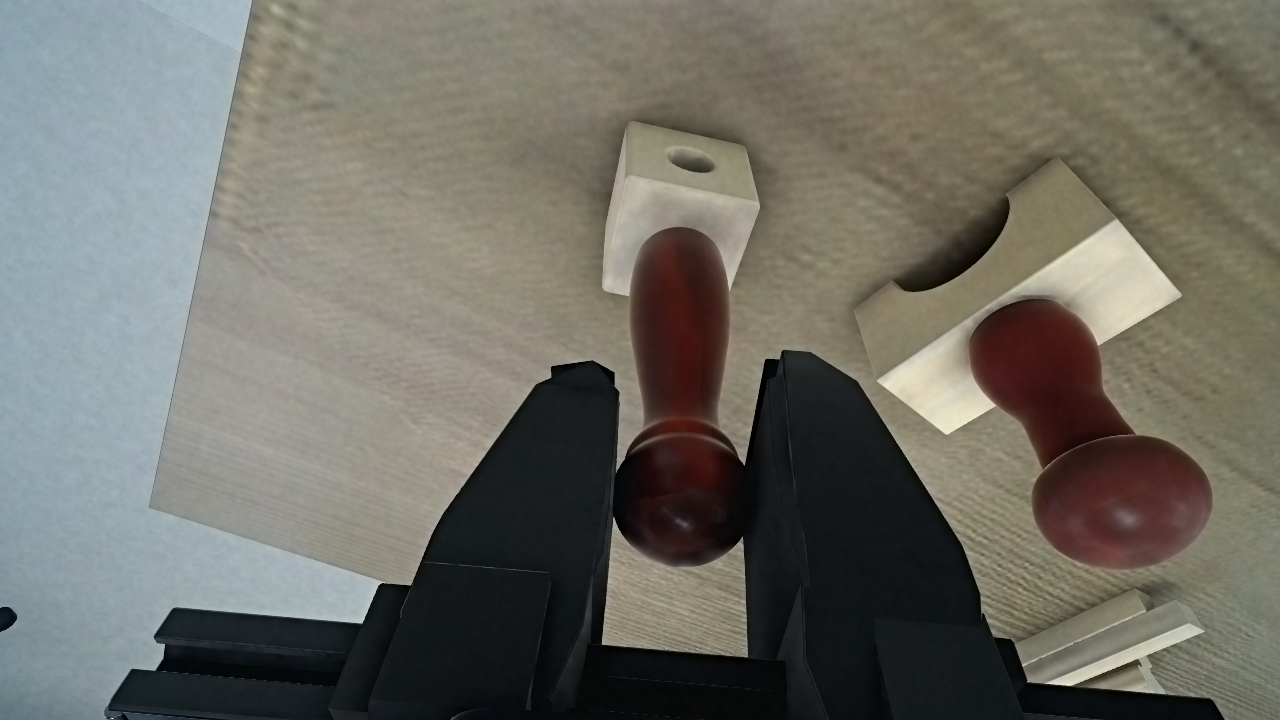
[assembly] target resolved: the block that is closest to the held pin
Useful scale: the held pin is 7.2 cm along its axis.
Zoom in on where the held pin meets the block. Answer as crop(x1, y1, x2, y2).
crop(420, 70, 950, 600)
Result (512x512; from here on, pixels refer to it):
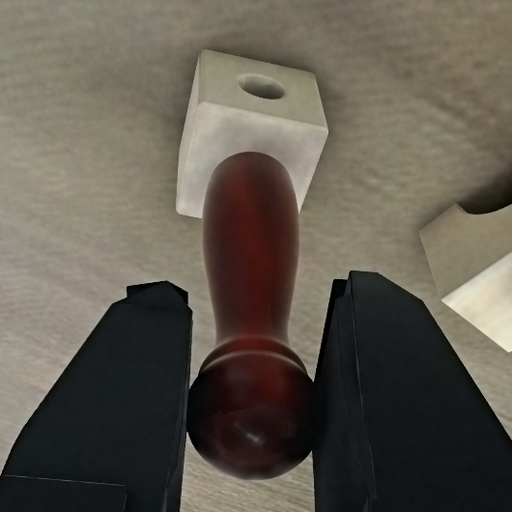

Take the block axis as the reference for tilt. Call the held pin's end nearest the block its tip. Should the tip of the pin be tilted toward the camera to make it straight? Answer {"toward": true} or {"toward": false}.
{"toward": true}

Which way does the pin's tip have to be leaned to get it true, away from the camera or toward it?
Toward
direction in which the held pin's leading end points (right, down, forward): [0.04, -0.60, 0.80]
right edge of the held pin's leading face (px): [292, 187]
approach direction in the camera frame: [0.03, -0.65, 0.76]
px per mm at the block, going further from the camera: 3.8
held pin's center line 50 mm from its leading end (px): [252, 347]
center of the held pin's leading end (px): [249, 188]

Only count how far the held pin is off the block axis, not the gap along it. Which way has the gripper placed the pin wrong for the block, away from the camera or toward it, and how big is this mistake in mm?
Toward the camera, 2.1 mm.

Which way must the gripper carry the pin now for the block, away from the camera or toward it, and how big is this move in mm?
Away from the camera, 2.1 mm.
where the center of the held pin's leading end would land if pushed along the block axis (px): [249, 167]
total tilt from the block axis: 4°
